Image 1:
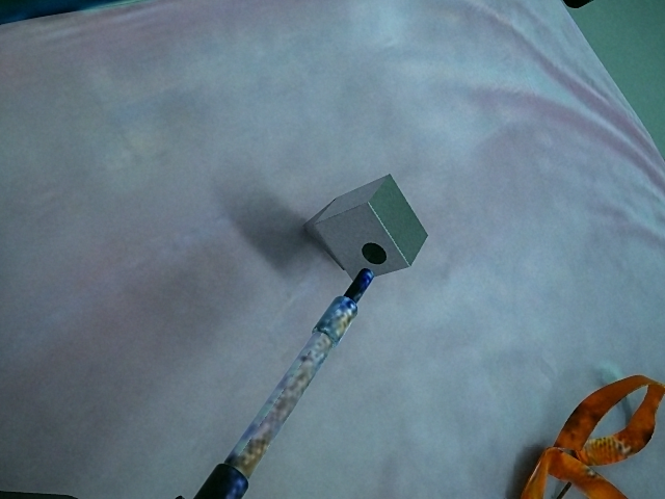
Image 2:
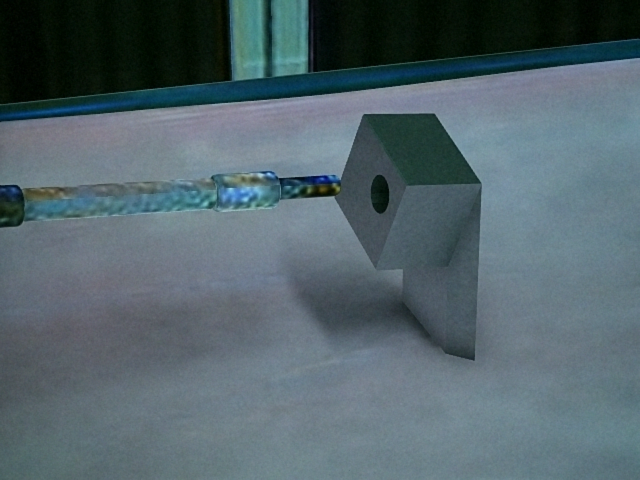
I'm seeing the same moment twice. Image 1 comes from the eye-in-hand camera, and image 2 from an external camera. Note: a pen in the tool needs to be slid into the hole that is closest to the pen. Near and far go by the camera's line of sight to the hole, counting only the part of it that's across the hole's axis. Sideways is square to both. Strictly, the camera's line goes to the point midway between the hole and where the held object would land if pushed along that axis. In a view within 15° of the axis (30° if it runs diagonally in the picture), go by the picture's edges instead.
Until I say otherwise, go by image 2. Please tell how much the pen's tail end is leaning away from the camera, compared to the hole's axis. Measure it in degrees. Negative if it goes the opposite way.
0.7

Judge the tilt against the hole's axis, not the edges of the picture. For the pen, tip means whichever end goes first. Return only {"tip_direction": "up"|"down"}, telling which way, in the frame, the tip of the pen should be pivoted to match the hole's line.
{"tip_direction": "down"}

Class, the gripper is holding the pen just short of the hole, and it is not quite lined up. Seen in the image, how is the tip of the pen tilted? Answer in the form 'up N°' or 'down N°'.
up 1.8°

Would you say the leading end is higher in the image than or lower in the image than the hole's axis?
higher

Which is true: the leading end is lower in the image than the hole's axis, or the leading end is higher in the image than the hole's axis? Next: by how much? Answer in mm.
higher, 2.8 mm

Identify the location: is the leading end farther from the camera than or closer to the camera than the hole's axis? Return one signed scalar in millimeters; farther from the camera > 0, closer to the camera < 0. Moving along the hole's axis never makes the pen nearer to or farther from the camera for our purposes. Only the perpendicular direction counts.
-2.7

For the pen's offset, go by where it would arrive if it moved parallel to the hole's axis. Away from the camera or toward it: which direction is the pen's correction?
Away from the camera.
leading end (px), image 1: [367, 273]
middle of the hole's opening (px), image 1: [374, 253]
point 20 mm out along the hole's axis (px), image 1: [354, 283]
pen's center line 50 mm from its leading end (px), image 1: [305, 366]
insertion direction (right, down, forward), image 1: [0.44, -0.57, 0.70]
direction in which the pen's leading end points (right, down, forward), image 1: [0.45, -0.58, 0.68]
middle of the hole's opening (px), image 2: [379, 194]
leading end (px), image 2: [337, 185]
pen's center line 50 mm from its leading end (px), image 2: [168, 196]
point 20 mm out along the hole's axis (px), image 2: [316, 196]
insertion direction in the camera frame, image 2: [0.90, -0.04, 0.44]
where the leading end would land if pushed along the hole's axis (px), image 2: [384, 184]
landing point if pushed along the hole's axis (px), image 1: [381, 251]

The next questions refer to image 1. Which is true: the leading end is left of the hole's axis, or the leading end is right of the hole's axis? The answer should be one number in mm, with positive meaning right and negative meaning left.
2.2
